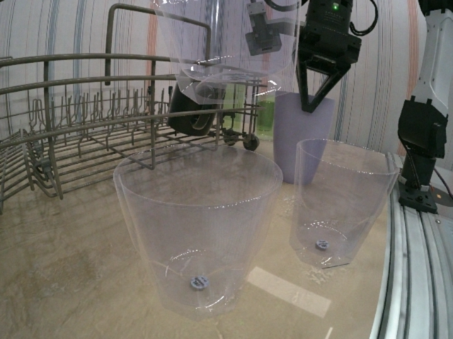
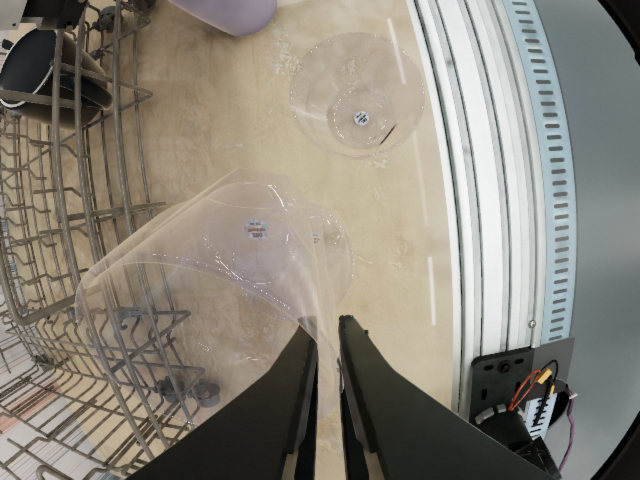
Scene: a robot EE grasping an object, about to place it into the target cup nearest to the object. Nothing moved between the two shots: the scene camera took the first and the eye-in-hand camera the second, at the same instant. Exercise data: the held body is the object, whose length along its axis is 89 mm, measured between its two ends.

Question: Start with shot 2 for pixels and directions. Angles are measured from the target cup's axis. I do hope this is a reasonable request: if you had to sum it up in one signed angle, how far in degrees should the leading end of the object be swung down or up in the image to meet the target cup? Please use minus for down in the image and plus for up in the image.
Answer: -20°

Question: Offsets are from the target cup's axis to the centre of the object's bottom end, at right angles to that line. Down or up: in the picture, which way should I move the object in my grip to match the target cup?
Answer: down

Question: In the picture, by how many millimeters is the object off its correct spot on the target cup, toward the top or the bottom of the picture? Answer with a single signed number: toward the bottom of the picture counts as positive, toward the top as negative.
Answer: -29.6 mm

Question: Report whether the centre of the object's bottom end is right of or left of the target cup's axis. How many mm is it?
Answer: Left, 4.6 mm

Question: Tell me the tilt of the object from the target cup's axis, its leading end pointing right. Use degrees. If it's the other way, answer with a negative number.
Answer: -7

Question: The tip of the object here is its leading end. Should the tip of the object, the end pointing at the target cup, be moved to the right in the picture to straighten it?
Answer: Yes

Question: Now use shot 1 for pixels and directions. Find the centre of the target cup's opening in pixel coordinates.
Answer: [198, 164]

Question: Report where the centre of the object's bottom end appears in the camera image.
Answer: [238, 83]

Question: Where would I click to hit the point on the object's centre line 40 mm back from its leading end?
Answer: [230, 11]

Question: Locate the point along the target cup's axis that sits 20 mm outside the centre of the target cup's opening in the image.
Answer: [198, 124]

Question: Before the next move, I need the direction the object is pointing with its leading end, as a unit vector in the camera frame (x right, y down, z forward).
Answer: [0.11, 0.76, 0.63]

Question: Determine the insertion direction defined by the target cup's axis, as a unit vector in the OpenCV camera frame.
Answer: [-0.05, 0.93, 0.36]

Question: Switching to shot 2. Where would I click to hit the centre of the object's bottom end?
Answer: [257, 226]

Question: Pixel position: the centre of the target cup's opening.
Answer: [289, 263]

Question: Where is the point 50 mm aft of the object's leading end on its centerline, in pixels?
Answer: [230, 290]

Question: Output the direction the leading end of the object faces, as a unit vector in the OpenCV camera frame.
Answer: [0.04, -0.51, 0.86]

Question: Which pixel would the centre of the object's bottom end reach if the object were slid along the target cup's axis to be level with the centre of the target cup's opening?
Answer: [281, 217]

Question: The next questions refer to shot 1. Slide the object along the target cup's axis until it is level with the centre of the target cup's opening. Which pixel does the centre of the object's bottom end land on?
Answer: [234, 152]
